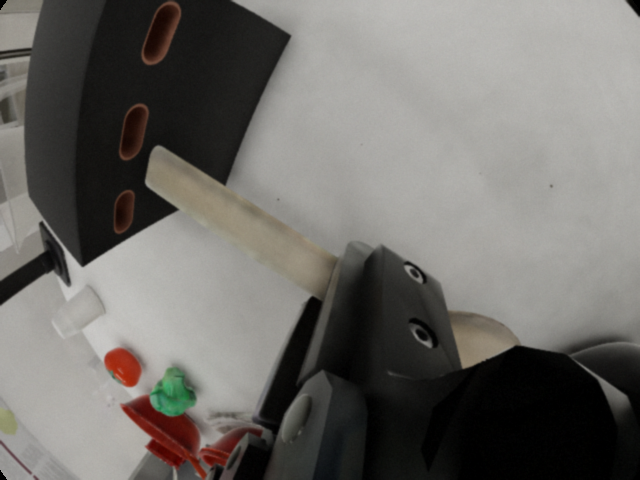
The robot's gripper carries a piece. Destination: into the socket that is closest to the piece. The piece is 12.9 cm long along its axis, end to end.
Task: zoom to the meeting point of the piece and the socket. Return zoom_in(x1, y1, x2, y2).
zoom_in(80, 20, 320, 260)
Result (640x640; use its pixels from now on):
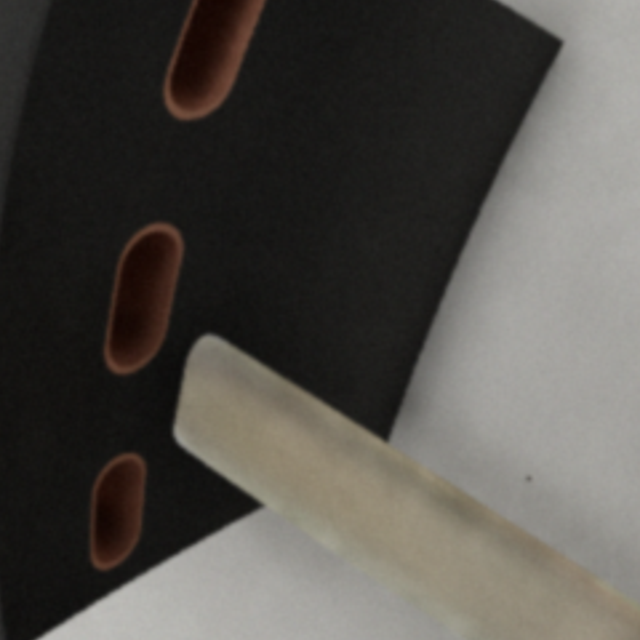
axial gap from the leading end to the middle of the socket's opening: 0.008 m
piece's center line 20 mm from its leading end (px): (331, 482)
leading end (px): (191, 387)
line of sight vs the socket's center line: 44 degrees
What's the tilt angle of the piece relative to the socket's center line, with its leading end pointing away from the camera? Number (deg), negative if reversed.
-3
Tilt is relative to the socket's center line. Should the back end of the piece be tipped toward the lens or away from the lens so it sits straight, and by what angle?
Toward the lens, 3°
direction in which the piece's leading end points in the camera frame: [-0.85, -0.53, -0.05]
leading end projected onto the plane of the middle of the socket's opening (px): (147, 355)
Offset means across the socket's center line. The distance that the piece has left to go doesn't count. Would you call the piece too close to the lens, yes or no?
No
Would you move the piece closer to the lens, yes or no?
Yes
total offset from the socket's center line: 0.007 m
